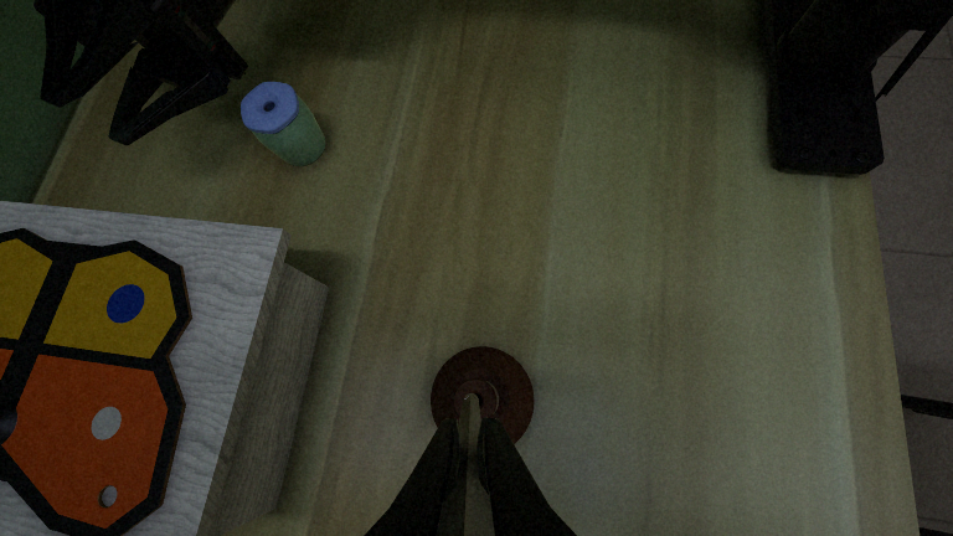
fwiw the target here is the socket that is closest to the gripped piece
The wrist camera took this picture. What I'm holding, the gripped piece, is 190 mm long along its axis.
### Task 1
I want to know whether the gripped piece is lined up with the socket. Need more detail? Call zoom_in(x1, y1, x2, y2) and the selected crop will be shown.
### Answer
zoom_in(390, 330, 520, 460)
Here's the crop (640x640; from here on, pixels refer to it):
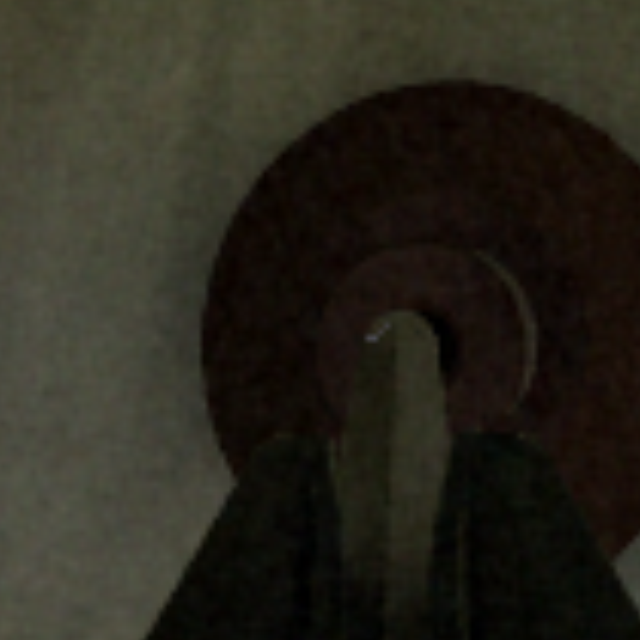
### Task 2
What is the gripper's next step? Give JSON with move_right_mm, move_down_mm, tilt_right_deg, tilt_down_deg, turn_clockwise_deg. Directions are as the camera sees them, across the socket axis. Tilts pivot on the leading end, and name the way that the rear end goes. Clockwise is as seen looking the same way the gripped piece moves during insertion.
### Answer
{"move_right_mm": -1.4, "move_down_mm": 1.7, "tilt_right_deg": -5, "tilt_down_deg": -5, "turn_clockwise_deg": 0}
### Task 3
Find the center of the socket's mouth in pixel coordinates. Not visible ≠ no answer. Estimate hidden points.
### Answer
(417, 350)
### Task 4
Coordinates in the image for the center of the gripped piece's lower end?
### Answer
(400, 342)
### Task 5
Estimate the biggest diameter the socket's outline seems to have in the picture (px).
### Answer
91 px
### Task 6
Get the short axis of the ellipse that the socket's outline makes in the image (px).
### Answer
85 px
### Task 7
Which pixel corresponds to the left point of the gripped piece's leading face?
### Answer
(367, 342)
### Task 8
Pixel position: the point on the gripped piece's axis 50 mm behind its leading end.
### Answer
(397, 414)
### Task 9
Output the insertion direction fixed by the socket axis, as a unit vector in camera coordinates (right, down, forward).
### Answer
[0.08, 0.28, 0.96]
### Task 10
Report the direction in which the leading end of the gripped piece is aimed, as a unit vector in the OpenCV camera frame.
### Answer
[-0.01, 0.20, 0.98]
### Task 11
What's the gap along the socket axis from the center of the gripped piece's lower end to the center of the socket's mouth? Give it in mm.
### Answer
Hard to tell when looking along the axis: probably 15 to 41 mm. A look from the side would settle it.
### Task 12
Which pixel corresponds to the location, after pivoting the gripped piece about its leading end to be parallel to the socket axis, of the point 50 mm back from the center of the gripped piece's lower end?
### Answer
(338, 357)
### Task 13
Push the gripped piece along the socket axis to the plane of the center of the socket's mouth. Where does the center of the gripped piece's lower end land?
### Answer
(428, 335)
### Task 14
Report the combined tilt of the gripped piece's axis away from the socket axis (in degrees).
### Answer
7.3°
